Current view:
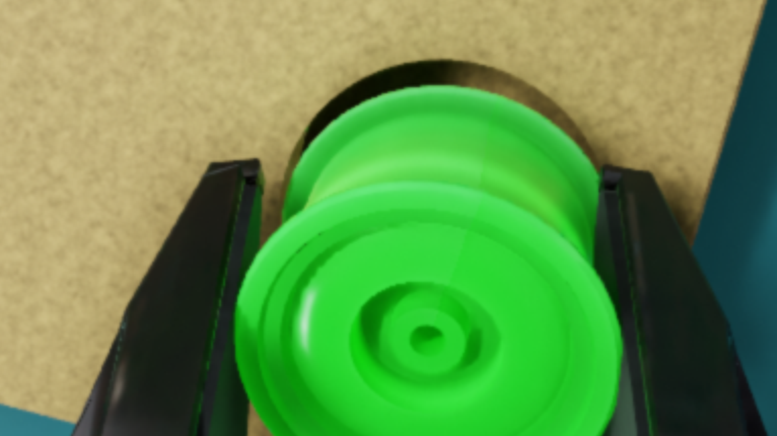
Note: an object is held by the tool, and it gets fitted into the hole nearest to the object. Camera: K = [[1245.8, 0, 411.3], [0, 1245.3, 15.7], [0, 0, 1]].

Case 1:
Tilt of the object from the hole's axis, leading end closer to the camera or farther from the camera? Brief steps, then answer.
If it were straight, the object would be seen about 20° from end-on
It's seen about 31° from end-on
Its tail end leans 31 - 20 = 11° farther from the camera, so its leading end points closer to the camera
So: Closer
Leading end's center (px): (447, 236)
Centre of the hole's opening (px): (442, 221)
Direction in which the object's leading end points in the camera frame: [0.13, -0.35, 0.93]
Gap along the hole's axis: 3.6 mm
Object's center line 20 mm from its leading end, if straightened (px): (436, 318)
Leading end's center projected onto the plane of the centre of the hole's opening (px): (449, 224)
